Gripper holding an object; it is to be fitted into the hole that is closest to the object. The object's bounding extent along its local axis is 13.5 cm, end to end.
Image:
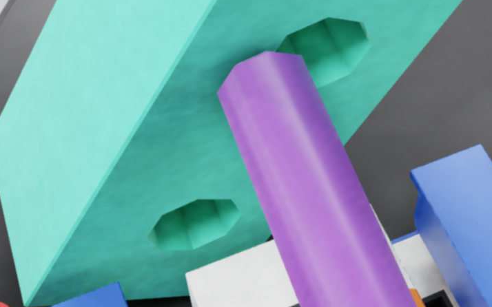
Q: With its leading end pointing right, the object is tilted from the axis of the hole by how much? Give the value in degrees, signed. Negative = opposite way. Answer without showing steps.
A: 0
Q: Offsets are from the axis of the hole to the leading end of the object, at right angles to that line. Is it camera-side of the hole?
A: Yes.
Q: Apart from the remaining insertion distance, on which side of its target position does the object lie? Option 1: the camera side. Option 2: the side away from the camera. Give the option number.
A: 1
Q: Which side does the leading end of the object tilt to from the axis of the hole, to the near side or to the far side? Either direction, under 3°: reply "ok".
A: ok
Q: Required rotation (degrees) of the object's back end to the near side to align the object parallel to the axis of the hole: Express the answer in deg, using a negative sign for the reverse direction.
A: 0
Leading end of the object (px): [262, 78]
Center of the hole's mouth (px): [319, 55]
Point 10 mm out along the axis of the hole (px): [337, 92]
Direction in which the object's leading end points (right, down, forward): [-0.39, -0.77, 0.51]
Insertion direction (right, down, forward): [-0.39, -0.77, 0.51]
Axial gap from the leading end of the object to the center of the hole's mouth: 2.8 mm
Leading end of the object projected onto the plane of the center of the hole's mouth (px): [257, 67]
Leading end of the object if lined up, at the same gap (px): [324, 65]
